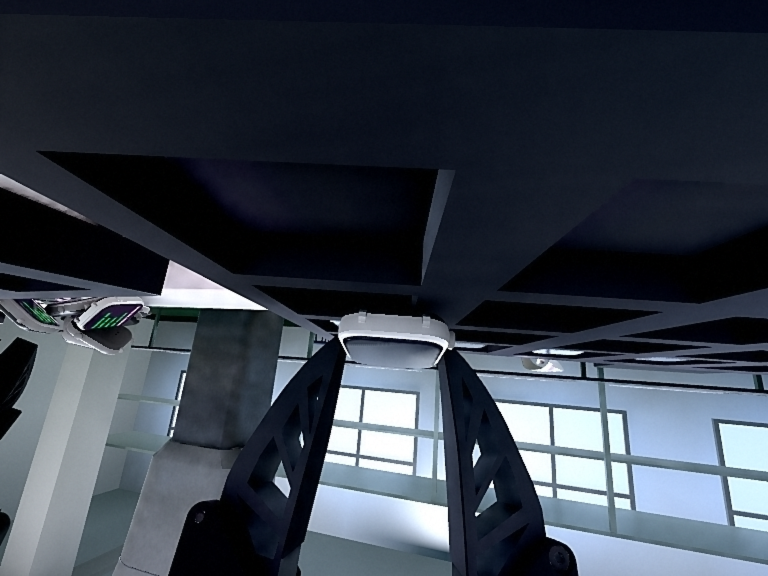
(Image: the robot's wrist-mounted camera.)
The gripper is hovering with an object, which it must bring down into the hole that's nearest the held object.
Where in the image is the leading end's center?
[394, 325]
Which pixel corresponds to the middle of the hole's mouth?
[345, 306]
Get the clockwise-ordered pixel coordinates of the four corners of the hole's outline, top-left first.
[250, 284], [419, 295], [411, 322], [298, 314]
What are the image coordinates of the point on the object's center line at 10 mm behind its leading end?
[392, 351]
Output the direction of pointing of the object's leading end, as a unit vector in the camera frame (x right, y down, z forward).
[0.08, -0.91, 0.40]
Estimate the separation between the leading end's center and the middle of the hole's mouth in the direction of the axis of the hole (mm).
6.1 mm
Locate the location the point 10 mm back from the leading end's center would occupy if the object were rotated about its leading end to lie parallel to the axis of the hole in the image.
[392, 351]
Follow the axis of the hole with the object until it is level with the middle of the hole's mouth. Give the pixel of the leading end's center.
[395, 309]
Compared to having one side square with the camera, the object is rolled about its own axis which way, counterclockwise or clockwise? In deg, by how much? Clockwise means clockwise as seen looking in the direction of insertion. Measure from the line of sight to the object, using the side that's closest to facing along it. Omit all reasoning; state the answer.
Counterclockwise, 1°
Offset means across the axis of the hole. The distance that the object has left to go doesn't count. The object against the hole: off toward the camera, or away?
toward the camera
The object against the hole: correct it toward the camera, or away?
away
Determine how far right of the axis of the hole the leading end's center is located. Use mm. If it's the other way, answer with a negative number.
19.2
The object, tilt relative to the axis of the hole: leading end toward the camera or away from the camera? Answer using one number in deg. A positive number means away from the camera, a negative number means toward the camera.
10
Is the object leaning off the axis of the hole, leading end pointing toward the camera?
No
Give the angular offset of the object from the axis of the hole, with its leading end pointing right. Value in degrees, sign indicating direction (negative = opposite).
1
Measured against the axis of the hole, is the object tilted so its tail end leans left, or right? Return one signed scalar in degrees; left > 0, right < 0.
1
